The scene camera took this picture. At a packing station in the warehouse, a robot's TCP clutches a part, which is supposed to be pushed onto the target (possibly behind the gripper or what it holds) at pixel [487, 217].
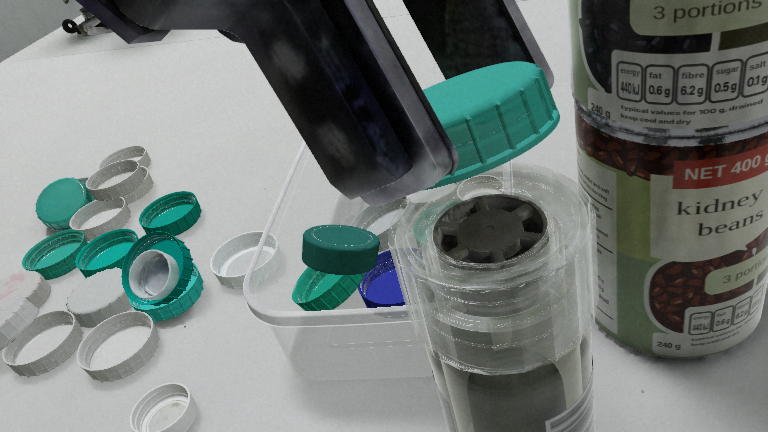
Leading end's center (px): (464, 147)
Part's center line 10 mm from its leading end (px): (448, 103)
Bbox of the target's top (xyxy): [387, 160, 595, 290]
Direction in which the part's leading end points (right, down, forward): [0.38, 0.86, 0.33]
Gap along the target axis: 19.0 mm
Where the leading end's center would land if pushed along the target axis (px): (476, 217)
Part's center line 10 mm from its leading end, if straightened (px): (457, 105)
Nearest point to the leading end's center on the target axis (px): (476, 146)
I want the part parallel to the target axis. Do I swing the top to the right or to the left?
Right
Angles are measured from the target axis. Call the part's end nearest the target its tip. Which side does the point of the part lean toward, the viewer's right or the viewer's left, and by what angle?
The viewer's right, 11°
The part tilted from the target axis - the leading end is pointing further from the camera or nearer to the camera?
Nearer
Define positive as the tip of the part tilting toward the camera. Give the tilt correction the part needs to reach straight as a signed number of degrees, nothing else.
-14
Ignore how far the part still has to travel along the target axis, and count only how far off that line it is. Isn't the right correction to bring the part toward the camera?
Yes
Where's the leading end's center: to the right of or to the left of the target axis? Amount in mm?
2.4 mm left
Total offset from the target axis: 2.5 mm
